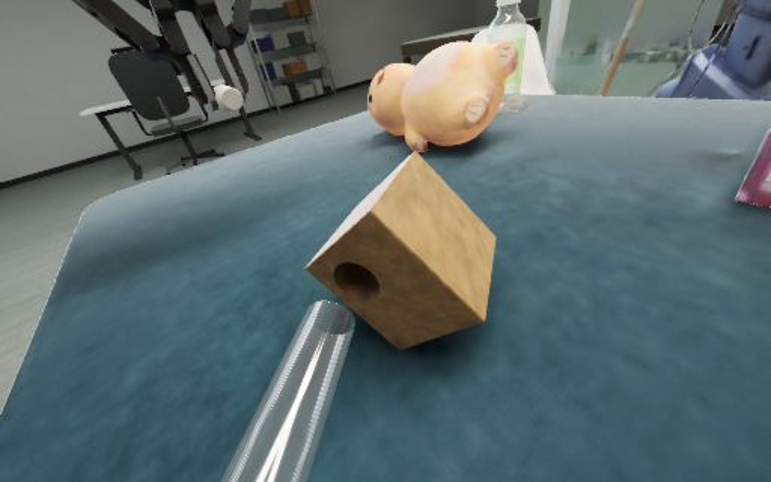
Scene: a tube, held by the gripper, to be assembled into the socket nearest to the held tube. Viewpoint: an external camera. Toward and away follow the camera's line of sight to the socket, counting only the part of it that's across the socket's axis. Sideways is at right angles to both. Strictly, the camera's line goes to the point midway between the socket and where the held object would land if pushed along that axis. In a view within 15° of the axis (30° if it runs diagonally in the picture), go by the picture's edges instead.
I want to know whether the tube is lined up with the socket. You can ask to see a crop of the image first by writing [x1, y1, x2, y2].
[170, 192, 460, 482]
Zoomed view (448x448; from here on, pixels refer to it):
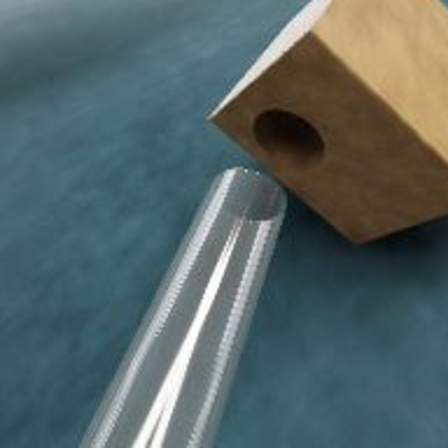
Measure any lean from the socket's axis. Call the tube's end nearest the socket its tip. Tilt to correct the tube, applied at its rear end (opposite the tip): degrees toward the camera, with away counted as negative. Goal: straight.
-9°
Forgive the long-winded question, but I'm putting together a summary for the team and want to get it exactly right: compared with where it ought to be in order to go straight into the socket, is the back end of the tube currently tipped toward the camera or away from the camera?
Toward
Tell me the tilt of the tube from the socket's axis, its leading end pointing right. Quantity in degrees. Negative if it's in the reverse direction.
-8
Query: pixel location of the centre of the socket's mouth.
(288, 140)
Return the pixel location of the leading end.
(249, 195)
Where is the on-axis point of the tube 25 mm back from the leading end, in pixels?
(213, 285)
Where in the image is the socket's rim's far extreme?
(276, 159)
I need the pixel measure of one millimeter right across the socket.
3.4
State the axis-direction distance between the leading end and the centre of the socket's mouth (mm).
24 mm
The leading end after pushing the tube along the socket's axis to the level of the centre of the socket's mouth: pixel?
(288, 133)
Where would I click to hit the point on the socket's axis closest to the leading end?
(250, 202)
